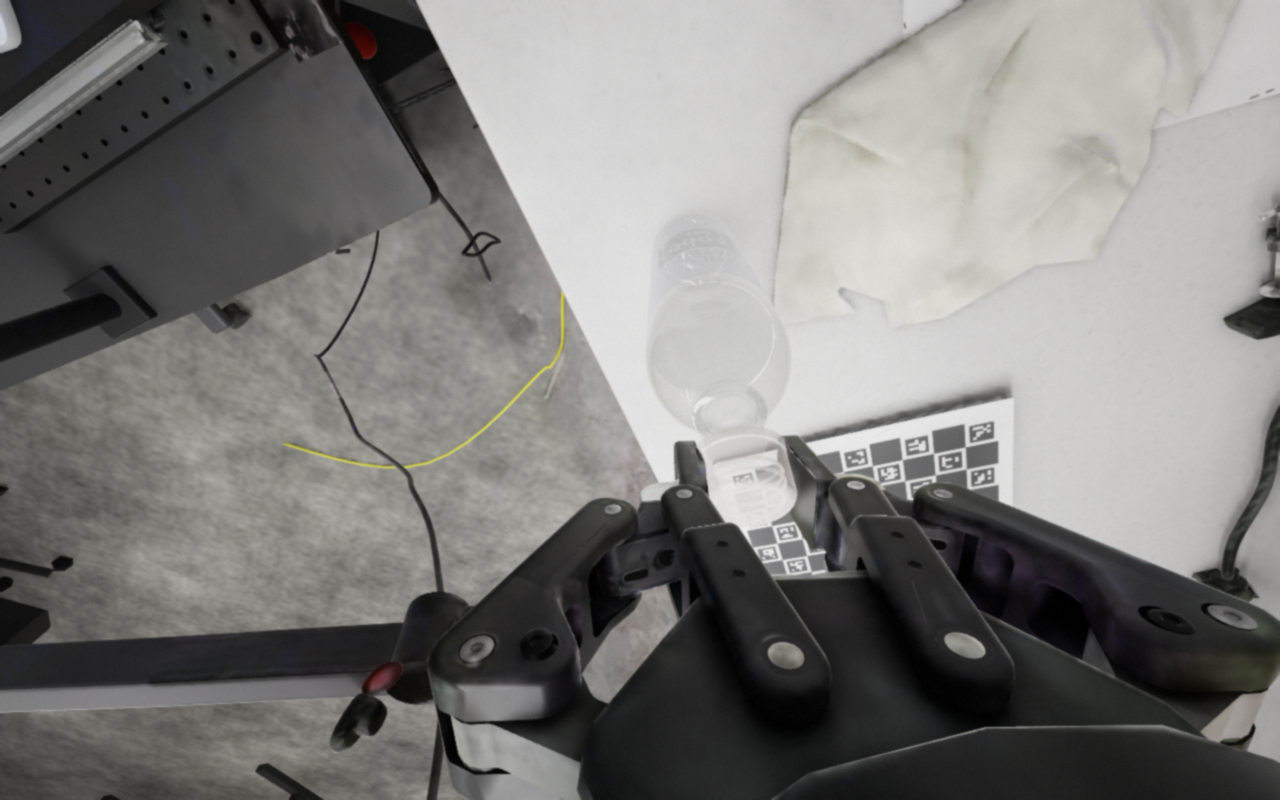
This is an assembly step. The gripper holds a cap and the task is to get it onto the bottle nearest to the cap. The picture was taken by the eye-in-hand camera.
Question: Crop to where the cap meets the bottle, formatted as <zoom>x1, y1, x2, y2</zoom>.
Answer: <zoom>600, 300, 840, 540</zoom>
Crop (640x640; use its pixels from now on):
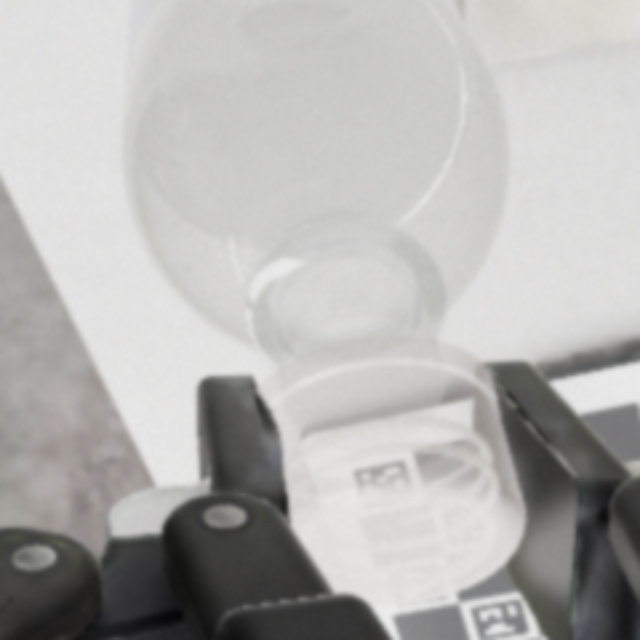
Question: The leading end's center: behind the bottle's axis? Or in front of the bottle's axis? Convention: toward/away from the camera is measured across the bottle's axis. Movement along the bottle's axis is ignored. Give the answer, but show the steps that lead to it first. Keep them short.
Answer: Leading end at [368, 411], bottle at [346, 315]
Gap along the axis ≈ 38.9 mm
Pushed straight on, it lands at [333, 256]
Its miss has a component of 60.1 px toward the viewer
Scale that way ≈ 5.58 px/mm
Offset = 60.1 / 5.58 = 10.8 mm
So: in front
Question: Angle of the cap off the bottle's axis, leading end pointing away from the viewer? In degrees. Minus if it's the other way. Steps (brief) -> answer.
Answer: Leading end at [368, 411]
10 mm back along its center line: [382, 480]
If it were straight, that would be at [380, 462]
The difference has a component of 21.1 px away from the viewer
At about 6.55 px/mm, that's 21.1 / 6.55 = 3.2 mm
Its rear end leans asin(3.2 / 10) = 19° that way, so its leading end points toward the viewer
So: -19
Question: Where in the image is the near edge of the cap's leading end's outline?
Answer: [351, 339]
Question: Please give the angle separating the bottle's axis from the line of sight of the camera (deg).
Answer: 33
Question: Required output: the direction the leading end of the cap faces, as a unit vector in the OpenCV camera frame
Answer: [-0.03, -0.75, 0.66]
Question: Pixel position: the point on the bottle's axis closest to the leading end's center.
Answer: [383, 477]
